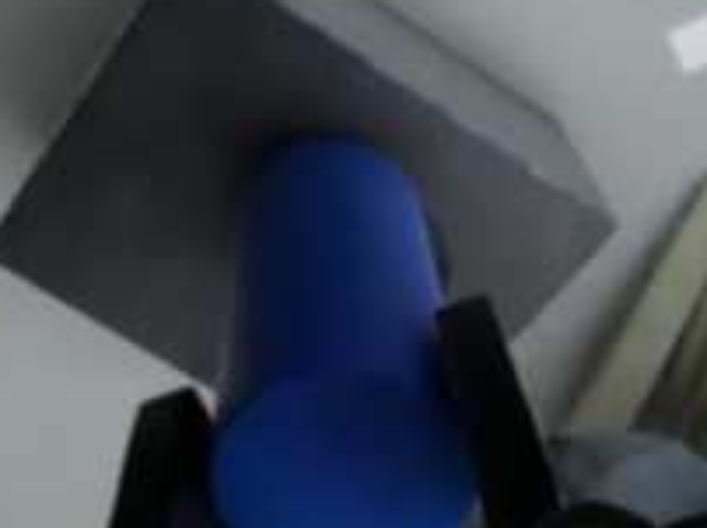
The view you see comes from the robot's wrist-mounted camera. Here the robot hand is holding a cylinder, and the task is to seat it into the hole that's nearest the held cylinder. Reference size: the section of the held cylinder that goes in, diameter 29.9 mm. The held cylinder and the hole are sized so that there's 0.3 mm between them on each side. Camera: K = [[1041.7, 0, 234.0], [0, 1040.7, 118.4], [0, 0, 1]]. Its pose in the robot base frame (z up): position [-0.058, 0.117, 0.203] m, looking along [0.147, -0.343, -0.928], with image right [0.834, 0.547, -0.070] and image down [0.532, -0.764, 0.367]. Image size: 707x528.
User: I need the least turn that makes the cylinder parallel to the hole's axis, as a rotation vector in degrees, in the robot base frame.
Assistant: [-1, -1, 0]
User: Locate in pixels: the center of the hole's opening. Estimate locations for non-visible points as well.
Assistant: (359, 269)
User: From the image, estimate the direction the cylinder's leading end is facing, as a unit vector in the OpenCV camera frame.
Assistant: [0.06, -0.39, 0.92]
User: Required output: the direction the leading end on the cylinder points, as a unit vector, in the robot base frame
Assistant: [-0.02, 0.02, -1.00]
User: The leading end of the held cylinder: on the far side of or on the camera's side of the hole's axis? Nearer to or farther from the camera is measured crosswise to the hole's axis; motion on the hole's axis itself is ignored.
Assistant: Camera's side
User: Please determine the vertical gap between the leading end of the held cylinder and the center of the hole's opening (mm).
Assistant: 3.6 mm
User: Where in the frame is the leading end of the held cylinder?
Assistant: (329, 222)
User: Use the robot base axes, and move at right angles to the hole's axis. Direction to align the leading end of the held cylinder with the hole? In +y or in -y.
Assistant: -y
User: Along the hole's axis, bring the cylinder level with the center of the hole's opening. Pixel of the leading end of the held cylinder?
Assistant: (328, 212)
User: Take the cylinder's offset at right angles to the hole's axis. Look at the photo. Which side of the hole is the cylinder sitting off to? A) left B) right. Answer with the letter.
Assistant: A
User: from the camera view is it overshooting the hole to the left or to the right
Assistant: to the left
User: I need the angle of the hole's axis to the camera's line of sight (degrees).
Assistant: 29.8°
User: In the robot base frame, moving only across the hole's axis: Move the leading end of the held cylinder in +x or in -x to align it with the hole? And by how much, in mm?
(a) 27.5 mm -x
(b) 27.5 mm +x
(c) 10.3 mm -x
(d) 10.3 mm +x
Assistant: d
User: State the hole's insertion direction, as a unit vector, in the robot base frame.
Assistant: [0.00, 0.00, -1.00]
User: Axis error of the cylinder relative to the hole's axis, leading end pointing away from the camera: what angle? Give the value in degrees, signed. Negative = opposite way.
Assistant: -1.4
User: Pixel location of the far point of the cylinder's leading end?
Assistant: (334, 301)
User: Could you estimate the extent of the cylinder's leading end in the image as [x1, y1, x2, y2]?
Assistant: [237, 139, 421, 300]
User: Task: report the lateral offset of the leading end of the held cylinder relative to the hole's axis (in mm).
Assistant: 11.8 mm
